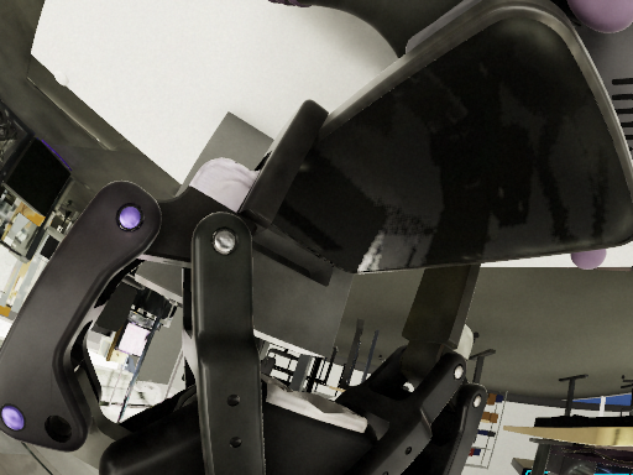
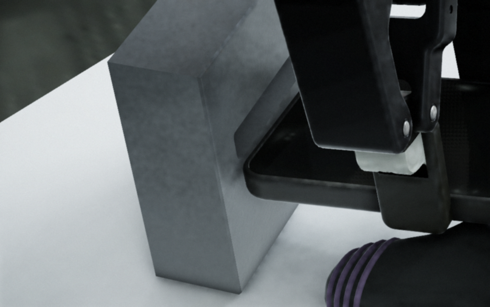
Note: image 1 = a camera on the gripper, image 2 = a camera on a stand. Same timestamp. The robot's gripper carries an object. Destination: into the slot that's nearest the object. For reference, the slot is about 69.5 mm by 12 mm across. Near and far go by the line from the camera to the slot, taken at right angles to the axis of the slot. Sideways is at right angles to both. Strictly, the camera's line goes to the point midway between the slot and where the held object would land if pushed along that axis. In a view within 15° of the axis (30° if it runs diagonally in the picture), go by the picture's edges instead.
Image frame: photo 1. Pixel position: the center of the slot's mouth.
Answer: (272, 245)
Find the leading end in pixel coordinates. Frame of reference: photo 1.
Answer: (299, 233)
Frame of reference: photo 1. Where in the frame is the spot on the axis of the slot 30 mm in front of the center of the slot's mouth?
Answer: (304, 230)
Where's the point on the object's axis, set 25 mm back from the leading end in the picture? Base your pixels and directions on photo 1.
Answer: (325, 224)
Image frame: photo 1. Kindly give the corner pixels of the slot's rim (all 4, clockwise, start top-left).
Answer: (212, 198), (334, 266), (327, 287), (201, 221)
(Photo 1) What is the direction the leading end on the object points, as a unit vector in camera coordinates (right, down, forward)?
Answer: [-0.48, 0.13, 0.87]
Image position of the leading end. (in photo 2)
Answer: (277, 130)
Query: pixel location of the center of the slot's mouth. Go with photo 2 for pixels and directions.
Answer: (279, 86)
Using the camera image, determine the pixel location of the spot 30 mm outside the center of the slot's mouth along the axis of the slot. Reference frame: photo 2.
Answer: (361, 100)
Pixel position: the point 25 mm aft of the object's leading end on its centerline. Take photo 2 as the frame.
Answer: (345, 137)
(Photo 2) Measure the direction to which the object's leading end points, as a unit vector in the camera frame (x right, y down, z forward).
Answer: [-0.88, -0.08, 0.46]
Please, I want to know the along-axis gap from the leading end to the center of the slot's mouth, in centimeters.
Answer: 0.19
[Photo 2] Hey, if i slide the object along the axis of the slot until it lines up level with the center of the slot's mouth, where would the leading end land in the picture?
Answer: (272, 130)
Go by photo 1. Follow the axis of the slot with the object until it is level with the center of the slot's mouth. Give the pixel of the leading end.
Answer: (297, 234)
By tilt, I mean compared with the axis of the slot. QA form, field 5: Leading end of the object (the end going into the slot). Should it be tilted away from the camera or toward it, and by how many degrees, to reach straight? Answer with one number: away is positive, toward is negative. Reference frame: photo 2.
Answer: -3°
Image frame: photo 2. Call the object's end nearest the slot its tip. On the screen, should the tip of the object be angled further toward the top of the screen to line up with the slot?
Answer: Yes
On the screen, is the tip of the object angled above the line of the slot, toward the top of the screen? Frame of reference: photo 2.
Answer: No
